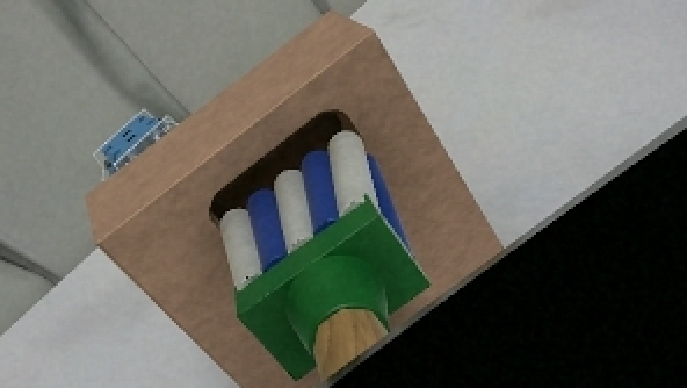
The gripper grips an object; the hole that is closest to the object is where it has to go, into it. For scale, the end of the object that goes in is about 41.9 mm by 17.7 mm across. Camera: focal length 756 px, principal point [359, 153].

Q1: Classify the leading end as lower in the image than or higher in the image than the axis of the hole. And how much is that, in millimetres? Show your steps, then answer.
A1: Leading end at [299, 195], hole at [289, 179]
Gap along the axis ≈ 5.4 mm
Pushed straight in, it lands at [292, 187]
Its miss has a component of 8.9 px toward the bottom of the picture
Scale that way ≈ 3.57 px/mm
Offset = 8.9 / 3.57 = 2.5 mm
=> 2.5 mm lower

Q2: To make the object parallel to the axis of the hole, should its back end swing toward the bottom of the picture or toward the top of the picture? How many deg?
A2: 2° down

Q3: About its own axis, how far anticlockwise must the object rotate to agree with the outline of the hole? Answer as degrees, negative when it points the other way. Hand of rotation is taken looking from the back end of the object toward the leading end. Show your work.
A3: Across its leading end, its midline runs from [232, 243] to [366, 146]
Matched to the hole, that would run from [230, 242] to [367, 148]
So it's rolled about 1° anticlockwise
=> -1

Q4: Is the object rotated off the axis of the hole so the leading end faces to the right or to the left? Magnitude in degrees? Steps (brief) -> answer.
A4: Leading end at [299, 195]
50 mm back along its center line: [333, 292]
If it were straight, that would be at [383, 293]
The difference has a component of 49.2 px to the left
At about 4.89 px/mm, that's 49.2 / 4.89 = 10.1 mm
Its back end leans asin(10.1 / 50) = 12° that way, so its leading end points to the right
=> 12° right
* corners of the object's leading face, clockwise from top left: [212, 221], [349, 122], [383, 170], [250, 265]
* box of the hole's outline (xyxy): [210, 110, 363, 246]
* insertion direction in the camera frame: [-0.40, -0.34, 0.85]
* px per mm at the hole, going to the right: 3.8
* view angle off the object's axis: 23°
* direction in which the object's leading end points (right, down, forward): [-0.20, -0.32, 0.93]
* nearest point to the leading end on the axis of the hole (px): [296, 186]
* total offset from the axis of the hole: 2.6 mm
